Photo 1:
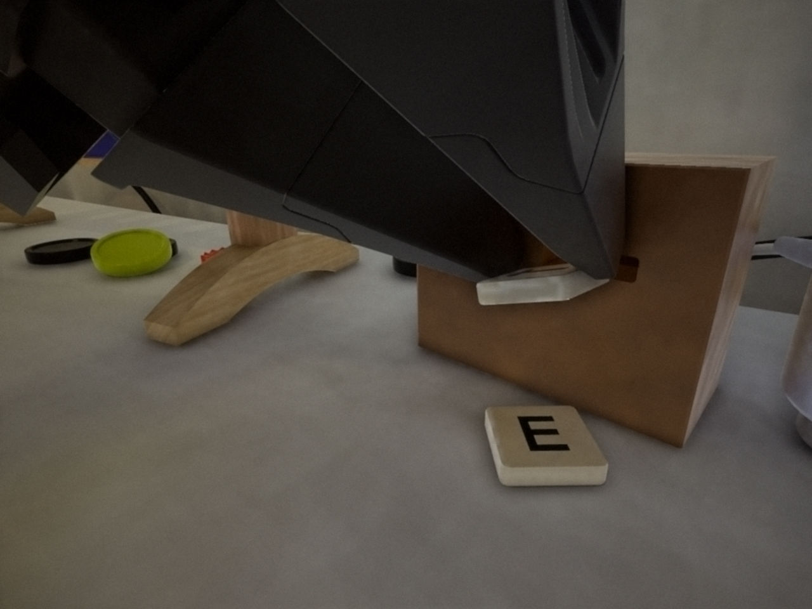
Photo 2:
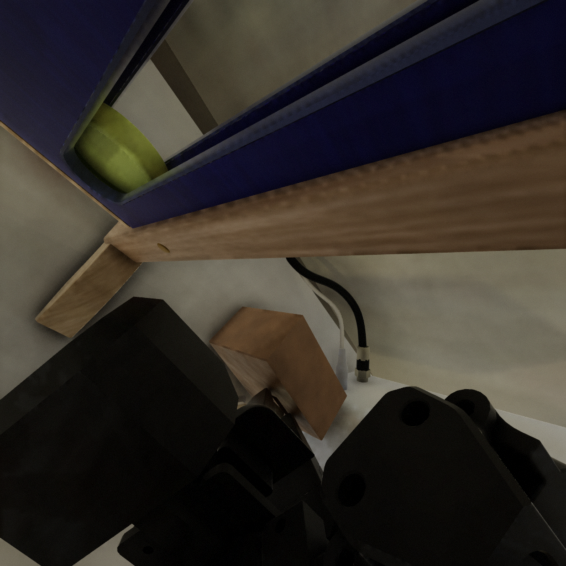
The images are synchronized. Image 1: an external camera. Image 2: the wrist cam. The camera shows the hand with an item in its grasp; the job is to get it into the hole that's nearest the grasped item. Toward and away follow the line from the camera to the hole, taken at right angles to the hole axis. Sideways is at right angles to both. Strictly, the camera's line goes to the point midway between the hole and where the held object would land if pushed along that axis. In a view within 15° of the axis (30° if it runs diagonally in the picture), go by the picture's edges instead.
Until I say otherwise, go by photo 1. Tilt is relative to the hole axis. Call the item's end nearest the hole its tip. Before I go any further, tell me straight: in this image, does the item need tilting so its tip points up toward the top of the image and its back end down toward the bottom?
Yes
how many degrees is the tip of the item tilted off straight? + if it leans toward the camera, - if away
-2°
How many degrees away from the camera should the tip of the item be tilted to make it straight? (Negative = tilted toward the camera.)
-2°
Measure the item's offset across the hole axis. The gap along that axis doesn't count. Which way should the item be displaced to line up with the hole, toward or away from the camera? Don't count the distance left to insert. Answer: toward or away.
toward
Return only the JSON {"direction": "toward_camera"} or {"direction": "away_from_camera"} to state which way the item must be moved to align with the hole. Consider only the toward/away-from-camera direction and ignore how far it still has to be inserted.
{"direction": "toward_camera"}
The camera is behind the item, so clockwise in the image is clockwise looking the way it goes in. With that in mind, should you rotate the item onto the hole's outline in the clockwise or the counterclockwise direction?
Rotate it in the clockwise direction.
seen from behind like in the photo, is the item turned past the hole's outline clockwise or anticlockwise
anticlockwise
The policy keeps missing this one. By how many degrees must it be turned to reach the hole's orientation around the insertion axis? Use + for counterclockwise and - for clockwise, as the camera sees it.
-17°
